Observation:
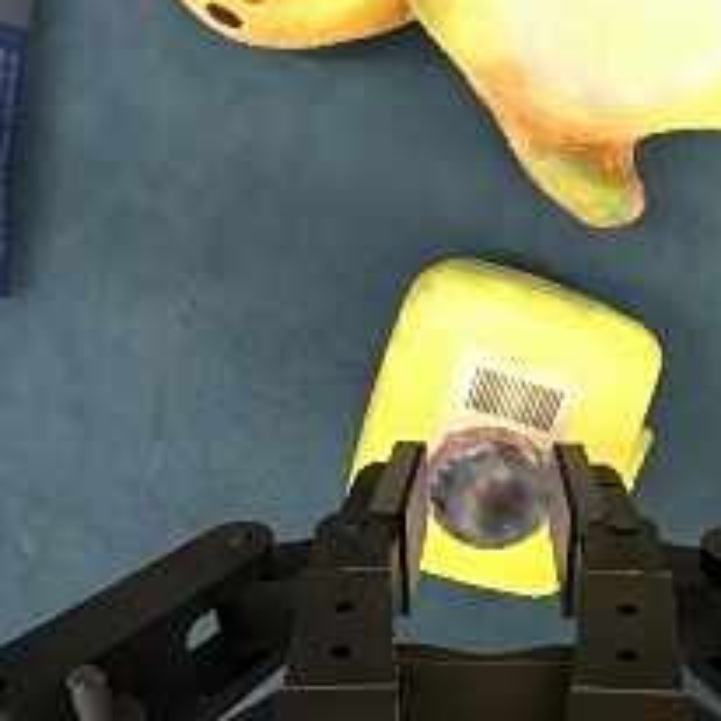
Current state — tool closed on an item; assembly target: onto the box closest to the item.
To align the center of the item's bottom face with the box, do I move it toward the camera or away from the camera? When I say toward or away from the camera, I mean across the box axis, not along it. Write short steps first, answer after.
Leading end at [488, 481], box at [496, 454]
Gap along the axis ≈ 29.1 mm
Pushed straight on, it lands at [487, 433]
Its miss has a component of 21.9 px toward the camera
Scale that way ≈ 3.46 px/mm
Offset = 21.9 / 3.46 = 6.3 mm
=> away
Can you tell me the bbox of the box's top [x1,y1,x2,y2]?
[356, 292, 649, 589]
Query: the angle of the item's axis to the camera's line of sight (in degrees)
30°
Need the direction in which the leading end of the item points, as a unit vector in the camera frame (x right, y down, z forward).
[0.03, -0.30, 0.95]
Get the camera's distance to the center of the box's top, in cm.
19.1 cm
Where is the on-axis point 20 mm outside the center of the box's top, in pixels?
[498, 488]
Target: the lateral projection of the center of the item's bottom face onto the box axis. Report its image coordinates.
[498, 505]
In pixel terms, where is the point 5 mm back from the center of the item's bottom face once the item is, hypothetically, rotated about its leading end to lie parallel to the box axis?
[488, 491]
